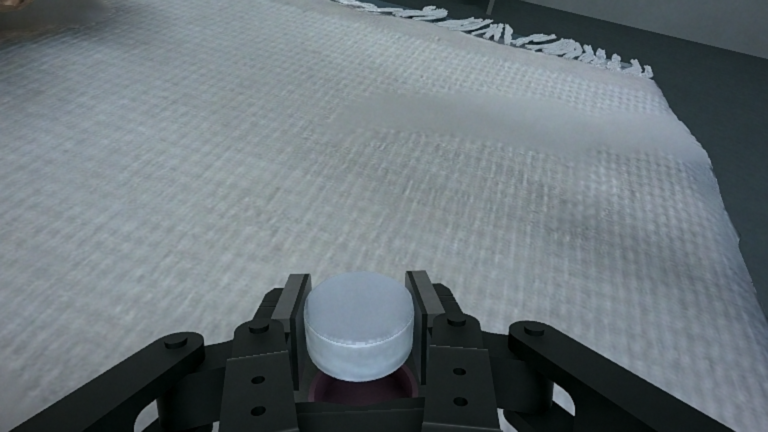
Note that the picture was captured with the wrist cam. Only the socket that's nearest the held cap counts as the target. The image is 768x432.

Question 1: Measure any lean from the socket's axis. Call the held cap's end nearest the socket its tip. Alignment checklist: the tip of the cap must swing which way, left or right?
right
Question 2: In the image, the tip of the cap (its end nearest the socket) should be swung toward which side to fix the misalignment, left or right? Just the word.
right
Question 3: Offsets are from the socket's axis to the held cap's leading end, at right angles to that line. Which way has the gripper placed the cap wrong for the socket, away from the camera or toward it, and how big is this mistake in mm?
Toward the camera, 2.6 mm.
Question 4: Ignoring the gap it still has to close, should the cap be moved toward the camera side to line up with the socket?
No
